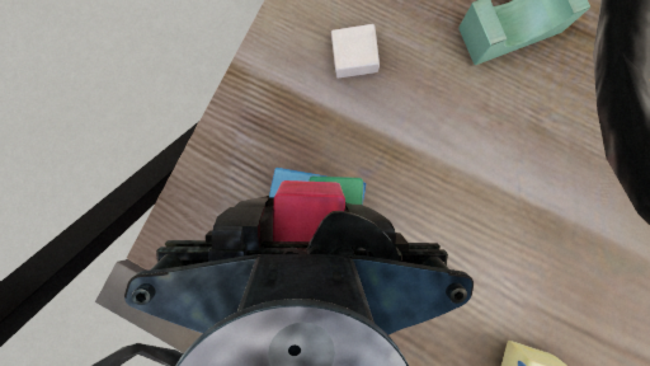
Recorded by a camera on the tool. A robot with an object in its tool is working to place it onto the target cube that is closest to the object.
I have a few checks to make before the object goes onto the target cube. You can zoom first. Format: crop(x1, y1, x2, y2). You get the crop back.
crop(210, 90, 400, 280)
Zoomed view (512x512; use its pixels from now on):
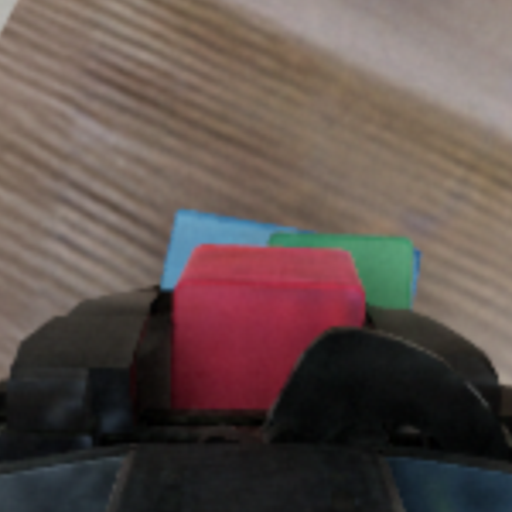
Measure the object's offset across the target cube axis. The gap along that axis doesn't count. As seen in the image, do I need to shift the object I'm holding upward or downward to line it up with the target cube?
upward
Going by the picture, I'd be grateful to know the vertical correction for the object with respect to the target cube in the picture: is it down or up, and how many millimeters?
Up, 3 mm
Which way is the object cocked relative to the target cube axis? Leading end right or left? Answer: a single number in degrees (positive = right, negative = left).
-8
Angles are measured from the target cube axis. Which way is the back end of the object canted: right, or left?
It's canted right.
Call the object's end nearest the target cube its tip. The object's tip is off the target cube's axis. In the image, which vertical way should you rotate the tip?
Down
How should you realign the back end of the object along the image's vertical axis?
Tilt it up
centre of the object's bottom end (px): (267,324)
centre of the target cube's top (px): (336,308)
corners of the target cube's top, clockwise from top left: (265,229), (415,235), (408,388), (258,380)
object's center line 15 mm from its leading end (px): (267,348)
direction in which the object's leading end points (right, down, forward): [-0.05, -0.19, 0.98]
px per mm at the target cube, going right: 5.1
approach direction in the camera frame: [0.11, 0.07, 0.99]
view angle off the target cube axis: 4°
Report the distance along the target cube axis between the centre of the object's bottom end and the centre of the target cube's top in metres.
Unclear when looking along the axis: roughly 0.000 to 0.013 m. A look from the side would settle it.
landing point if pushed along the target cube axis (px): (274,323)
